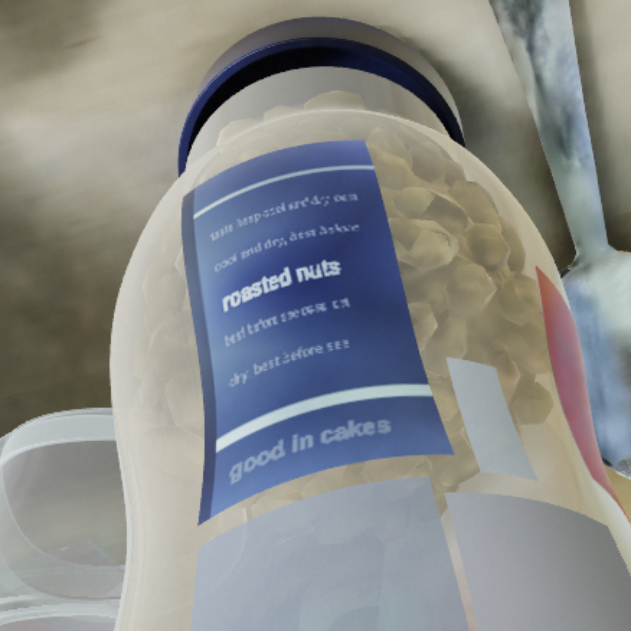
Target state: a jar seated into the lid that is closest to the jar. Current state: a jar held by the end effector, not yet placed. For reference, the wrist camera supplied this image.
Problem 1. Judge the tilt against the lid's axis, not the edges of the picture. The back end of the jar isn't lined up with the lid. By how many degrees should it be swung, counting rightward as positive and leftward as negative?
-7°
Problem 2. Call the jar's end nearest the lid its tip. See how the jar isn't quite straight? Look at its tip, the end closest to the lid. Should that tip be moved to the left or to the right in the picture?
Right
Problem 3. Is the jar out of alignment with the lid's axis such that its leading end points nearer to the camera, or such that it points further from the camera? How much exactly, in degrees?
nearer, 6°
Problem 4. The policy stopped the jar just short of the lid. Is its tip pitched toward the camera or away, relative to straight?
Its tip is pitched toward the camera.
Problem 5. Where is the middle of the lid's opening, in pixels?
[326, 177]
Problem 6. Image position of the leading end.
[325, 189]
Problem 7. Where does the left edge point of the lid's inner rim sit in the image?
[185, 167]
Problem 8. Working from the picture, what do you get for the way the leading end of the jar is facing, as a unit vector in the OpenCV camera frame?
[-0.24, -0.61, 0.75]
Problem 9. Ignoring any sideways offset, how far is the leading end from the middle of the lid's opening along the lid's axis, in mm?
7.0 mm
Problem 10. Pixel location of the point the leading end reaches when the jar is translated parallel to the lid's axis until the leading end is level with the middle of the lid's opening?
[326, 176]
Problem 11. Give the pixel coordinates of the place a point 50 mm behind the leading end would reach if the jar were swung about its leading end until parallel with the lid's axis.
[320, 307]
